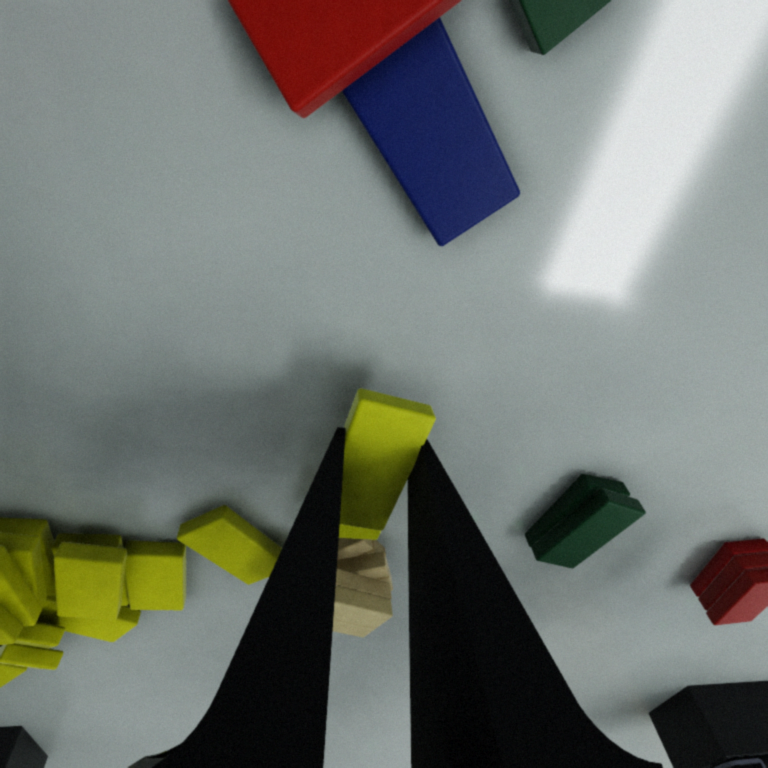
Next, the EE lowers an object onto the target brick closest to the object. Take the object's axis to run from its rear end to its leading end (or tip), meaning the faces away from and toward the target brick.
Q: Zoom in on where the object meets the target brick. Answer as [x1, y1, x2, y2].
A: [190, 250, 590, 650]
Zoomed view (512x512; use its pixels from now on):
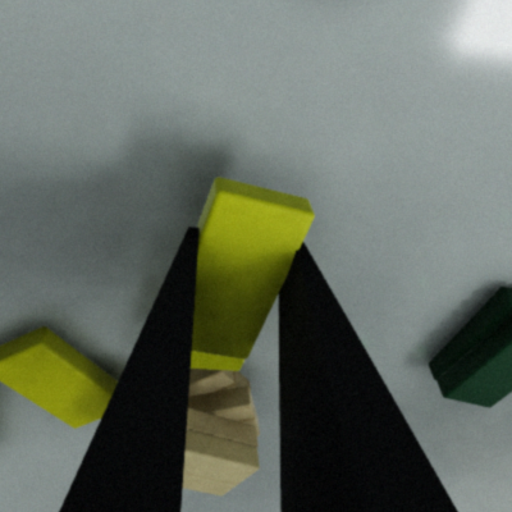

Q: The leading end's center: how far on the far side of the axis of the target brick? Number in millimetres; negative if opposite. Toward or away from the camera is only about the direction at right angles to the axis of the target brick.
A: -29

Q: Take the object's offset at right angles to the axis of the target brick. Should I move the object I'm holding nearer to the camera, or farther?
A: I should move it farther.

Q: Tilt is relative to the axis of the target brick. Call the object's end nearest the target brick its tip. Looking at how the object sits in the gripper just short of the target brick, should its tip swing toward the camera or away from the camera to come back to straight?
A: Its tip should swing 9.6° toward the camera.

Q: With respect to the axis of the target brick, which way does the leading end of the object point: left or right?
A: left

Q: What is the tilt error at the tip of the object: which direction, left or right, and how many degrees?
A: Left, 1.7°

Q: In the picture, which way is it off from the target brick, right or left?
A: right

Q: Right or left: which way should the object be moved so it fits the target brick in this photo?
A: left

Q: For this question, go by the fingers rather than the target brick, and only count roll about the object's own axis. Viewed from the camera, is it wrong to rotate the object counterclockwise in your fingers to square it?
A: No

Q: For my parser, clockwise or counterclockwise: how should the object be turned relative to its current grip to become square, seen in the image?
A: counterclockwise

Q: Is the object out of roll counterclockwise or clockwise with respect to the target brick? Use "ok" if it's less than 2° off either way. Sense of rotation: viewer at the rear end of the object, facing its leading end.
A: clockwise

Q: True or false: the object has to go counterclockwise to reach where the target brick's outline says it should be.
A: True.

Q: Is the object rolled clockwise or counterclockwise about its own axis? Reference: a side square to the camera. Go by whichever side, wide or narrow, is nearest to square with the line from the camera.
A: clockwise

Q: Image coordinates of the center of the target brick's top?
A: (221, 324)

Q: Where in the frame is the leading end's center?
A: (230, 264)

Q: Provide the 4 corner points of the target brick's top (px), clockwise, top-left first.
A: (197, 265), (284, 274), (240, 373), (165, 368)

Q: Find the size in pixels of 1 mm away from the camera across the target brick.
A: 2.4

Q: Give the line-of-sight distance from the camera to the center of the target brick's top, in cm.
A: 16.3 cm

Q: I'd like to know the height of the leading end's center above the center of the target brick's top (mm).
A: 6 mm

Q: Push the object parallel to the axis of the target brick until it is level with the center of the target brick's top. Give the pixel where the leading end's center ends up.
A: (228, 245)
